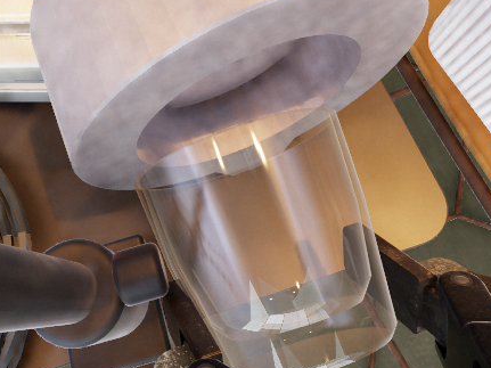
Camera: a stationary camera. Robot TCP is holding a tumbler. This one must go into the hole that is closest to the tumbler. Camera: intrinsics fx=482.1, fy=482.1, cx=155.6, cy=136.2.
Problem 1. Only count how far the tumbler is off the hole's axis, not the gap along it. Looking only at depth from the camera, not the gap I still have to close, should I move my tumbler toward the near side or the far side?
Toward the near side.
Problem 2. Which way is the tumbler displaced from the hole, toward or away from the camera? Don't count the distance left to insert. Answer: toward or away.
away
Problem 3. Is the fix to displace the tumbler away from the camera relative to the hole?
No
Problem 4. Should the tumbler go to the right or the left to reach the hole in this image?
The right
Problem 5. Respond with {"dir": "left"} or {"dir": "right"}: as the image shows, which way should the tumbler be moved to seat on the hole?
{"dir": "right"}
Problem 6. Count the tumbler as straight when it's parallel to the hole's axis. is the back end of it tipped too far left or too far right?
left
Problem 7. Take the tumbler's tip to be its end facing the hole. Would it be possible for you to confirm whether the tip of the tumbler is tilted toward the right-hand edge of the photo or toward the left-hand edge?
It is tilted toward the right-hand edge.
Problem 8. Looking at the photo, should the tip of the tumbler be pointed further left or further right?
It should be pointed further left.
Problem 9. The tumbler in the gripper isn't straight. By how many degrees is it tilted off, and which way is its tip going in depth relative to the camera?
4°, tip toward the camera
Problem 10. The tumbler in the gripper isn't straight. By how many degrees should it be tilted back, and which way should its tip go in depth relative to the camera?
4°, tip away from the camera
